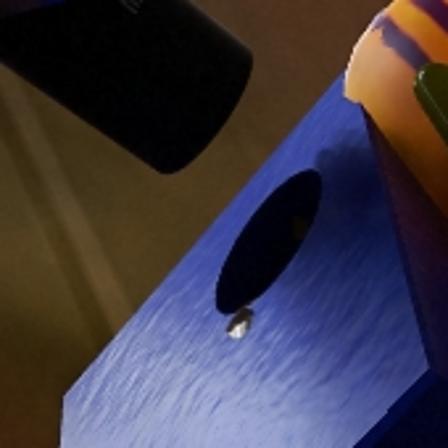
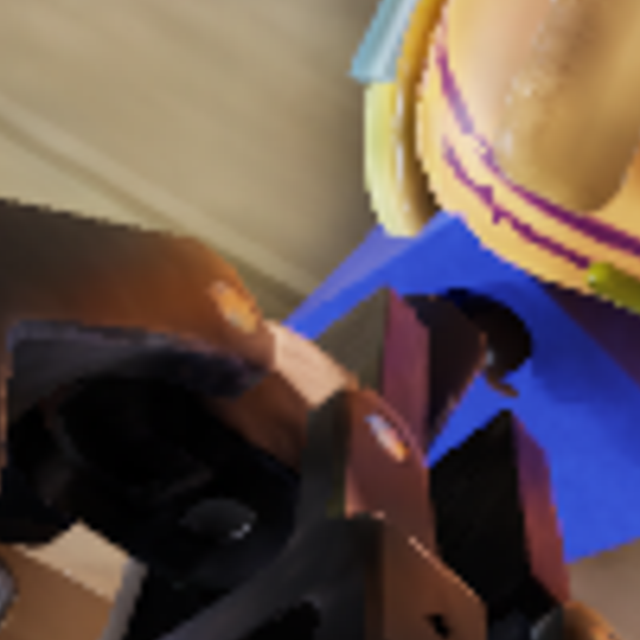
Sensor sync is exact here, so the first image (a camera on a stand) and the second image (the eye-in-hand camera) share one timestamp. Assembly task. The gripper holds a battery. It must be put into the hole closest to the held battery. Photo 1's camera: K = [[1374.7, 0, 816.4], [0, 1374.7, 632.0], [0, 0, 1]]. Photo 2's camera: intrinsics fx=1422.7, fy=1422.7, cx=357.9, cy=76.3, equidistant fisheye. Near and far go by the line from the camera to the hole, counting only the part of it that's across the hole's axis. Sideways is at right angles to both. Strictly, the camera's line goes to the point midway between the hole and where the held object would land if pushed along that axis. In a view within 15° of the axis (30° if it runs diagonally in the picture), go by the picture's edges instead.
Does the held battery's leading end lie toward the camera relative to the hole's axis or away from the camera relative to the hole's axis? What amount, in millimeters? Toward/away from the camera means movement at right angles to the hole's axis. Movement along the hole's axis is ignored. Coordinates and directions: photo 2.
toward, 6.5 mm
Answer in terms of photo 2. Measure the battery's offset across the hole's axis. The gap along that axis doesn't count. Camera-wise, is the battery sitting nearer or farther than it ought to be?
nearer
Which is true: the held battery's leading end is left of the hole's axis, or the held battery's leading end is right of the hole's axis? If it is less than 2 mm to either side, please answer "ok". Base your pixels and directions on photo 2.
left
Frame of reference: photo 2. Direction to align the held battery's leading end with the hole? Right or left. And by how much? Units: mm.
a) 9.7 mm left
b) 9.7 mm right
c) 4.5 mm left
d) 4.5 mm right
d
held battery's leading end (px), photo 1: (208, 113)
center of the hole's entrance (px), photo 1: (267, 241)
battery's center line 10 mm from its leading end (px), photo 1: (103, 35)
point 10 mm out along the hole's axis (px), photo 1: (168, 173)
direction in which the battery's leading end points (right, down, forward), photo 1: [0.60, 0.41, 0.69]
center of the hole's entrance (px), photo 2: (478, 333)
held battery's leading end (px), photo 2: (437, 334)
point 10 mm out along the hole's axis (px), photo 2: (447, 383)
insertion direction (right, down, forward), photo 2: [0.46, -0.53, 0.71]
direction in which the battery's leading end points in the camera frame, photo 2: [0.46, -0.53, 0.71]
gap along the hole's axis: 9.0 mm
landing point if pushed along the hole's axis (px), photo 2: (466, 289)
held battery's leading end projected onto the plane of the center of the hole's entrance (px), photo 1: (294, 175)
